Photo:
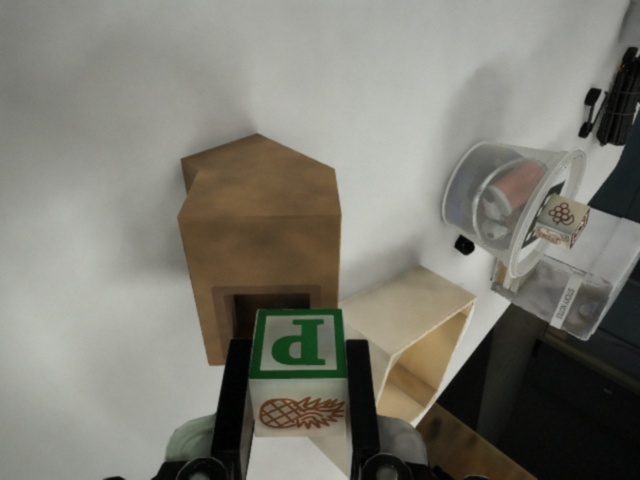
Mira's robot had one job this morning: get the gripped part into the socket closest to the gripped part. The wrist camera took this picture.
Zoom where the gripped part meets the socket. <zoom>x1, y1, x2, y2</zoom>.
<zoom>150, 140, 430, 420</zoom>
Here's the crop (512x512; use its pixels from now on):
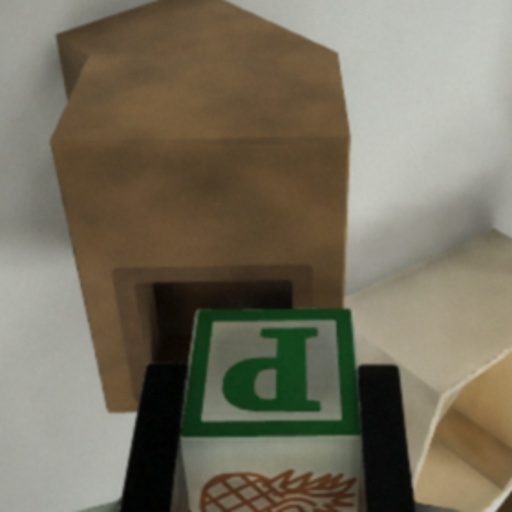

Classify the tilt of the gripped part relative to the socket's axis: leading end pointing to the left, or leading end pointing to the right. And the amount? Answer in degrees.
Right, 1.0°

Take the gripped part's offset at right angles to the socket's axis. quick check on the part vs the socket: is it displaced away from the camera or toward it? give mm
toward the camera, 11 mm

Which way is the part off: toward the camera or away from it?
Toward the camera, 11 mm.

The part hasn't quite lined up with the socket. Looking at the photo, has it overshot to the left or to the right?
It has overshot to the right.

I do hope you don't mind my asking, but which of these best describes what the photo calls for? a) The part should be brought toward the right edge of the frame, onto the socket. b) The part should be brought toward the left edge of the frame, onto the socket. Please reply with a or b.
b

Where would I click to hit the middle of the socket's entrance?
[218, 338]

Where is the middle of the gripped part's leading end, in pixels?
[276, 361]

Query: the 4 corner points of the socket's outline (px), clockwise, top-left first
[133, 282], [292, 279], [293, 387], [150, 390]

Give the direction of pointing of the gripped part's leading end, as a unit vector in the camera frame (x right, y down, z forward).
[-0.02, -0.57, 0.82]

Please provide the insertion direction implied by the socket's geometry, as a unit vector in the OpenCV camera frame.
[-0.04, -0.56, 0.83]

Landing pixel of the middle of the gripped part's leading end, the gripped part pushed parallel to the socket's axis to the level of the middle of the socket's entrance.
[276, 302]

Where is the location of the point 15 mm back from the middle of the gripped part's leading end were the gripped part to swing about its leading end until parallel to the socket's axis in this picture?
[276, 423]
